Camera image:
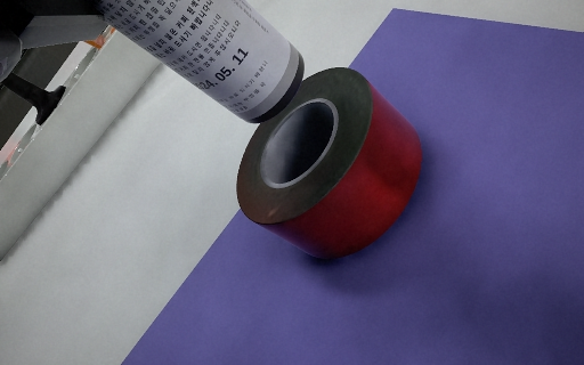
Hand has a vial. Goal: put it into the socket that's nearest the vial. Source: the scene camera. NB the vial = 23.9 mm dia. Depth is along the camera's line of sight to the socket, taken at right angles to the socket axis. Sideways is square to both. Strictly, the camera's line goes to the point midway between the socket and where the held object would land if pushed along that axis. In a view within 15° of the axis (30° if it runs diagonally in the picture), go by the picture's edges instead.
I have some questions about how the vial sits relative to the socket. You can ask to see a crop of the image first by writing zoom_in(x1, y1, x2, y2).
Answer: zoom_in(90, 0, 410, 320)
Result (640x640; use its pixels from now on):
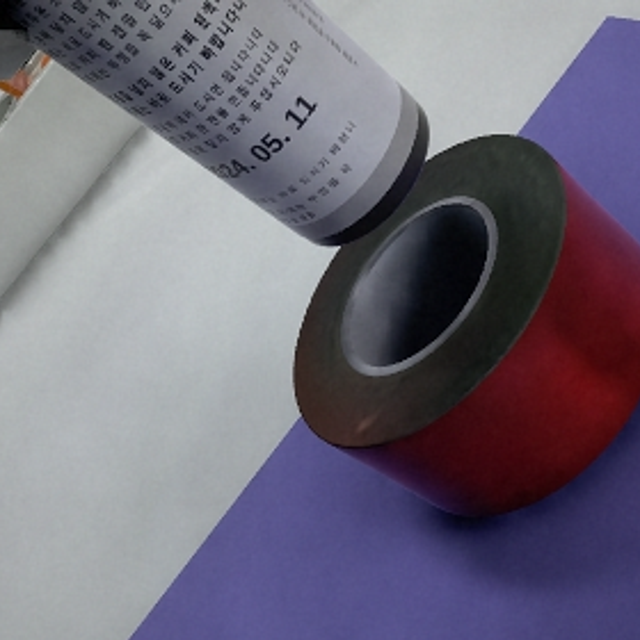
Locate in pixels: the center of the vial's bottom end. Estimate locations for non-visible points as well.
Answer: (367,176)
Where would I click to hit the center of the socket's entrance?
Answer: (413,283)
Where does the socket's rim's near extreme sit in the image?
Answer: (454,319)
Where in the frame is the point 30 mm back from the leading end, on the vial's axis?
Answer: (195,35)
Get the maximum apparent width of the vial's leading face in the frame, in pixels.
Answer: 174 px
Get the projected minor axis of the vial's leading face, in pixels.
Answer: 91 px
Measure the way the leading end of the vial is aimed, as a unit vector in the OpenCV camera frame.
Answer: [0.64, 0.43, 0.64]
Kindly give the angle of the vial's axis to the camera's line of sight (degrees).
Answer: 59°
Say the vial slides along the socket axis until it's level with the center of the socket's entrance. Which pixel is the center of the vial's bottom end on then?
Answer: (438,236)
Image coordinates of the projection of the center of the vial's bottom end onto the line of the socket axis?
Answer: (341,226)
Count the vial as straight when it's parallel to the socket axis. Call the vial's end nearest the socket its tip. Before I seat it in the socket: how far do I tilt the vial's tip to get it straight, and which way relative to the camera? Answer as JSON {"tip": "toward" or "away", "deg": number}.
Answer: {"tip": "toward", "deg": 5}
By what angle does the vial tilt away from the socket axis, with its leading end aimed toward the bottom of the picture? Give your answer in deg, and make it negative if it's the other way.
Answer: -1
